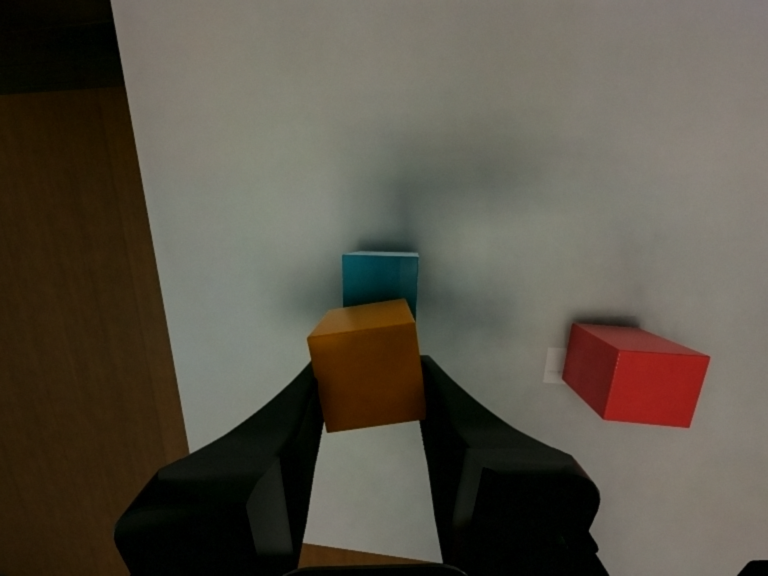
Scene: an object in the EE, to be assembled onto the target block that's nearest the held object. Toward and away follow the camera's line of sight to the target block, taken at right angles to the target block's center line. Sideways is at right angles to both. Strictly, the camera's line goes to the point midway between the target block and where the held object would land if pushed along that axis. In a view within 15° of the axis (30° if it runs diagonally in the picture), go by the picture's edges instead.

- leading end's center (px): [372, 340]
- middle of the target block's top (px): [378, 293]
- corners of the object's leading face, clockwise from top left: [328, 309], [405, 297], [414, 369], [341, 379]
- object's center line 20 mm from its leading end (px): [371, 356]
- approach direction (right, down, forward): [0.12, -0.19, 0.97]
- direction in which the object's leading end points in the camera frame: [-0.01, -0.17, 0.98]
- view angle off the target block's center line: 15°
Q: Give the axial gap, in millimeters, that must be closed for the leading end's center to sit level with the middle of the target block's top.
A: Can't tell exactly when looking along the axis: about 0 to 8 mm. A side view would help.
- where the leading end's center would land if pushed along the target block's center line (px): [374, 335]
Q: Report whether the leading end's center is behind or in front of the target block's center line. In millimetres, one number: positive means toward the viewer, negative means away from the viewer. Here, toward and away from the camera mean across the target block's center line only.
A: -23
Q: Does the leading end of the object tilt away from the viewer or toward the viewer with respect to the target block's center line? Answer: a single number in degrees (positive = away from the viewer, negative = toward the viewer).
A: 4
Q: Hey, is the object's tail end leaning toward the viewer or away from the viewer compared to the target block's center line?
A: toward
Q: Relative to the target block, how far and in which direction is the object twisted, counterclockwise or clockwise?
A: It's twisted 9° counterclockwise.
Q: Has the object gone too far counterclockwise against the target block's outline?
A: Yes
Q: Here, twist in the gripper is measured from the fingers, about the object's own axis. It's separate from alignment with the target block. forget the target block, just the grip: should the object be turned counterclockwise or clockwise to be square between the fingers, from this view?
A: clockwise
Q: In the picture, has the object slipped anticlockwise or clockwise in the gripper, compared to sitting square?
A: anticlockwise
